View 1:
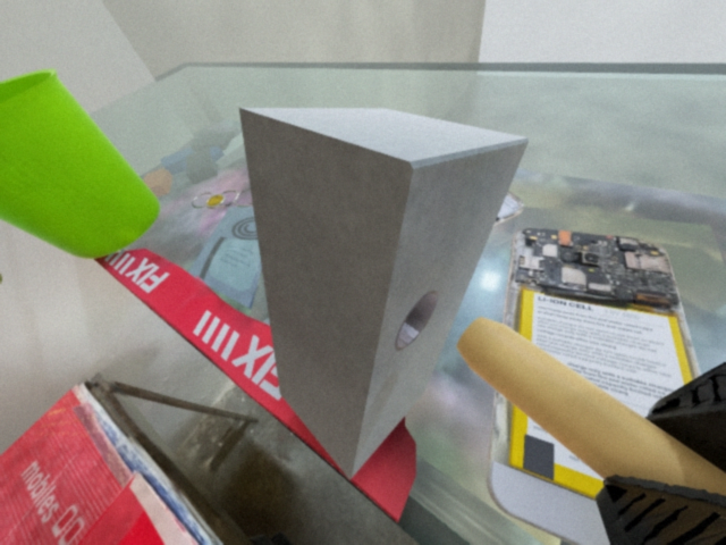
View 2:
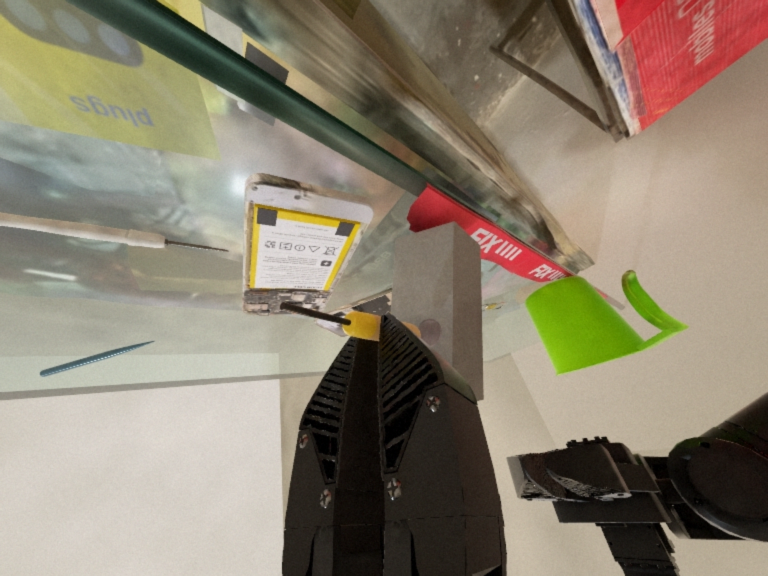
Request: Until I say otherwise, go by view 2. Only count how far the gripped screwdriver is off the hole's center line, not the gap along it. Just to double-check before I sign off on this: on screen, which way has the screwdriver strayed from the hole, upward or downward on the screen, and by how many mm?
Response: Downward, 3 mm
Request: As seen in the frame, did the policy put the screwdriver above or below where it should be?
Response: Below
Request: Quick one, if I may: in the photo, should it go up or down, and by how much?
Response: Up, 3 mm
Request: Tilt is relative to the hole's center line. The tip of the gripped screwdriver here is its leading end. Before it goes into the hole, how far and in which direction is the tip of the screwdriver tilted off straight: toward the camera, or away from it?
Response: 8° away from the camera
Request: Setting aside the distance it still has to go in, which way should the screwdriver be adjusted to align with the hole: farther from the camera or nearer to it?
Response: Nearer
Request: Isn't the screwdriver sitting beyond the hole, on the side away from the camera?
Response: Yes
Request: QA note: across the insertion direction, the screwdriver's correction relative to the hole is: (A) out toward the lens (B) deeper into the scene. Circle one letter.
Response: A
